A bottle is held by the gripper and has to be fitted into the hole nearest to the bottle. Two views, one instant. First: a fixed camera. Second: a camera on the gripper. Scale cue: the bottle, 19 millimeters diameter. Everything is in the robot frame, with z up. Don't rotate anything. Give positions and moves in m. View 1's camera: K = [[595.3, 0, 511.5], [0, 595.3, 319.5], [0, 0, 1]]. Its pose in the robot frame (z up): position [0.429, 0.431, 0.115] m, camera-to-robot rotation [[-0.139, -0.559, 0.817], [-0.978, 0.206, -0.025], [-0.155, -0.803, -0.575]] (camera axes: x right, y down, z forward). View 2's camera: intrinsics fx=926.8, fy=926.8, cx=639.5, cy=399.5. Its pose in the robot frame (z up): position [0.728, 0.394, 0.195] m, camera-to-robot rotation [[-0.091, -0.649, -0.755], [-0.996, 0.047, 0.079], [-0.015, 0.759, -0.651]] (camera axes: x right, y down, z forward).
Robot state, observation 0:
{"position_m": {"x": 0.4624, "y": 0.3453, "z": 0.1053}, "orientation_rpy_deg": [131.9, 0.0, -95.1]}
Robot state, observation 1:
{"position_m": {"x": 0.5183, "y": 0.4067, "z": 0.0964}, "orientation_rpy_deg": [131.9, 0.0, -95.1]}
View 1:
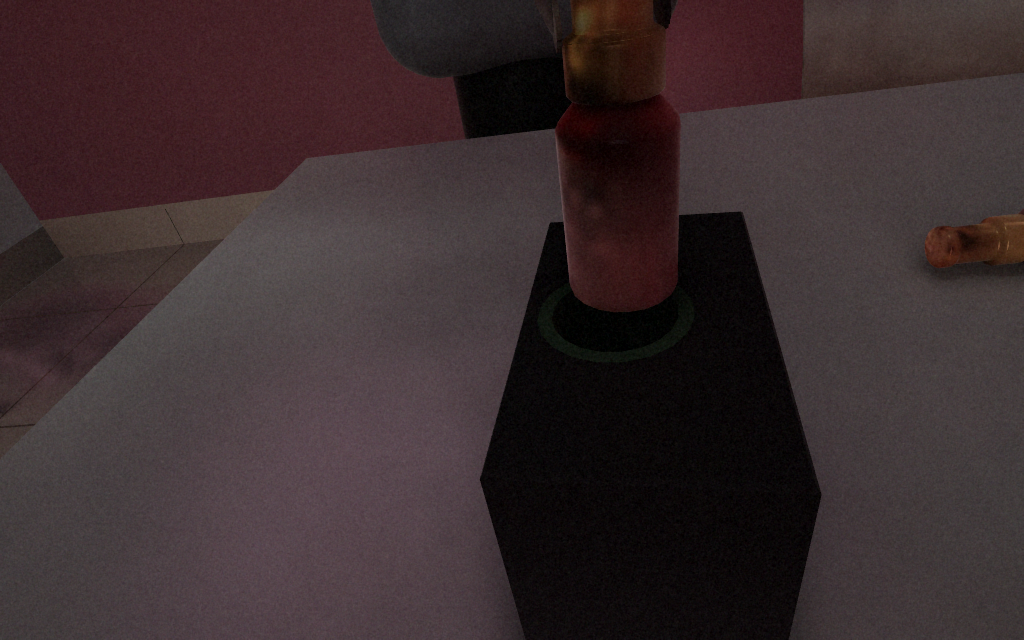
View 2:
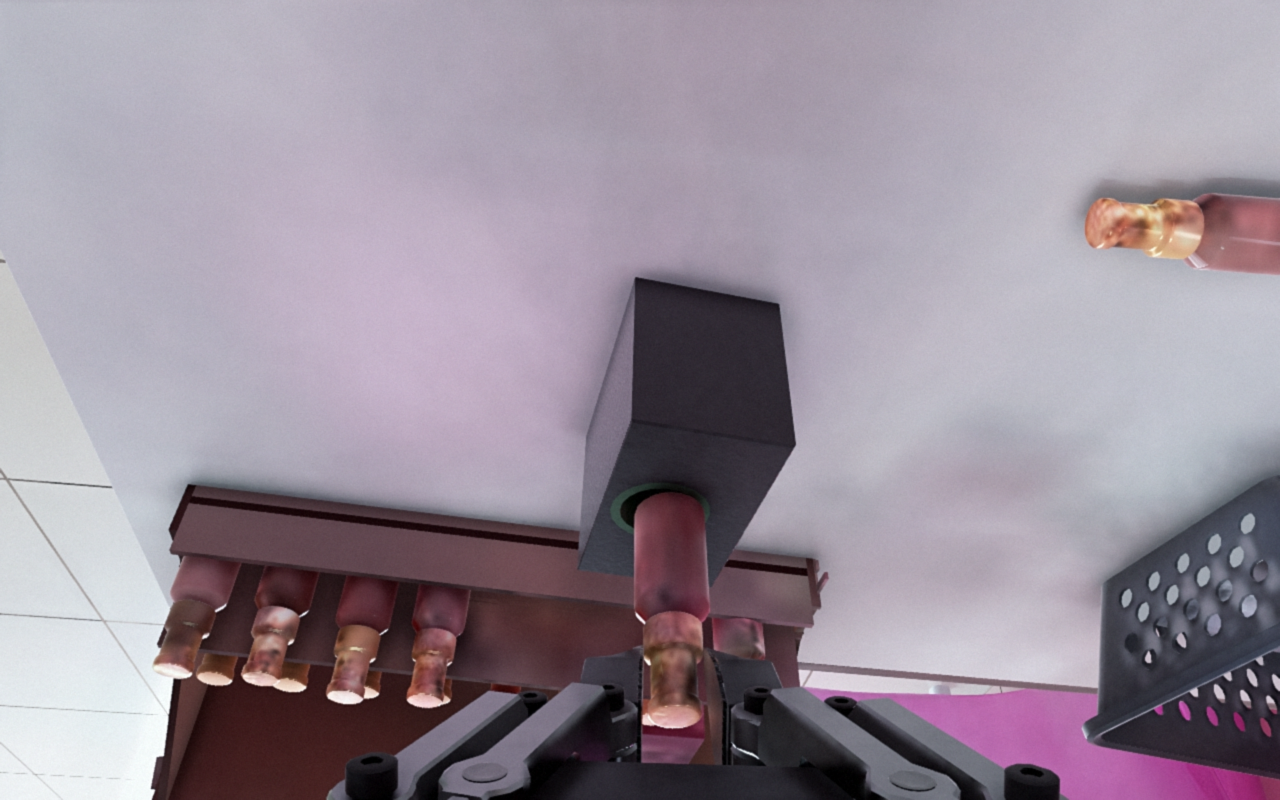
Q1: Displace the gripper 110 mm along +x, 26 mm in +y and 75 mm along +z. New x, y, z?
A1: {"x": 0.6283, "y": 0.4327, "z": 0.1714}
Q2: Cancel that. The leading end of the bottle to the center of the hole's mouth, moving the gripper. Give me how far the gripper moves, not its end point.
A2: {"x": -0.0037, "y": 0.0029, "z": -0.0019}
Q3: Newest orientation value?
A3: [131.9, 0.0, -95.1]
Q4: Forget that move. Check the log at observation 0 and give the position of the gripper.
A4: {"x": 0.4624, "y": 0.3453, "z": 0.1053}
